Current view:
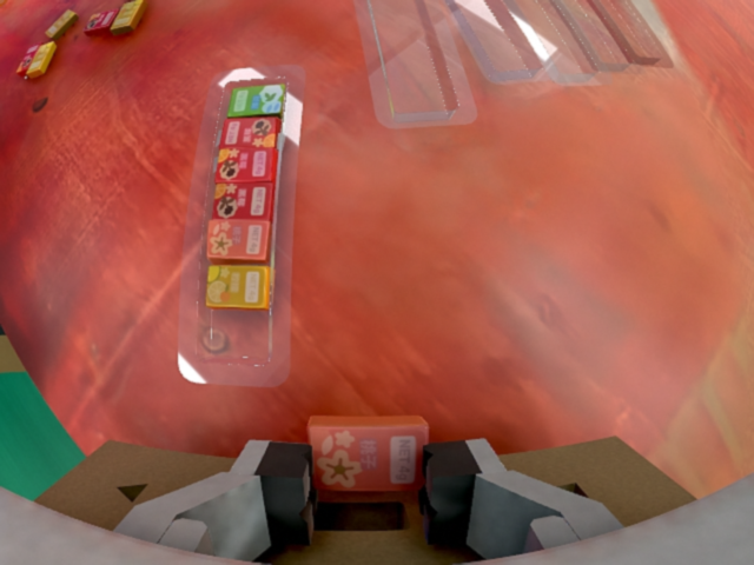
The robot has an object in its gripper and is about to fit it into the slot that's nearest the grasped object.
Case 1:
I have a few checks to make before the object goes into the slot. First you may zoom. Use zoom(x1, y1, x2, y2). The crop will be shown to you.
zoom(170, 235, 500, 565)
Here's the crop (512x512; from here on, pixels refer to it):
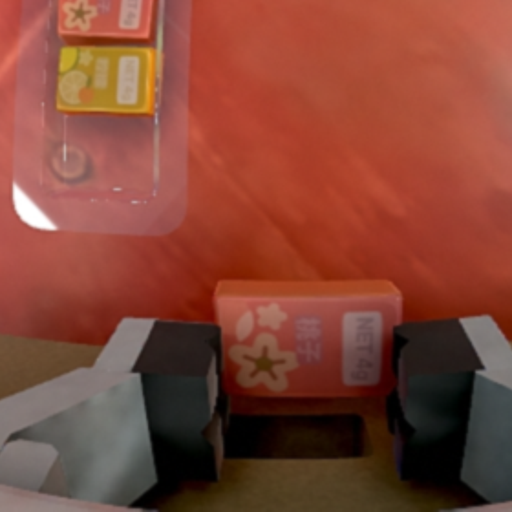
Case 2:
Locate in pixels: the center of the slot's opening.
x=272, y=436
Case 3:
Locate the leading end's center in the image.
x=307, y=393
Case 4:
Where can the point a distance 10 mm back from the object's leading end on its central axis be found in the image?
x=306, y=335
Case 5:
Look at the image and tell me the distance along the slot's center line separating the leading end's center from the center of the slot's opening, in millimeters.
9
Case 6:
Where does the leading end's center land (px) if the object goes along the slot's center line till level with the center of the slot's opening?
x=308, y=440
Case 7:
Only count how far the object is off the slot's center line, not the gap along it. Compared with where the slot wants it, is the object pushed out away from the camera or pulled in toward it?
Pulled in
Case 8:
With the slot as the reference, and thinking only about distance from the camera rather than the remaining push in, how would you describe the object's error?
Closer to the camera than the target
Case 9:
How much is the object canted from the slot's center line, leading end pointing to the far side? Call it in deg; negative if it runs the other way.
-5
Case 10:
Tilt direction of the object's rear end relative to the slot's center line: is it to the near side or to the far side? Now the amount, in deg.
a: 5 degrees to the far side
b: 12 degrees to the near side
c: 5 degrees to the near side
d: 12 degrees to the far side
a
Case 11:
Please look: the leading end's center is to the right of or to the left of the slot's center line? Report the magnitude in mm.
6 mm right
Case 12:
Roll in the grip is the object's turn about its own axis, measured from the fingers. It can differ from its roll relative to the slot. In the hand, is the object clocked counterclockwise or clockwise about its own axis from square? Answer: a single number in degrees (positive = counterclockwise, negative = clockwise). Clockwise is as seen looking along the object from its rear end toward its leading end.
0
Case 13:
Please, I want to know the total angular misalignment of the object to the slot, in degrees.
5
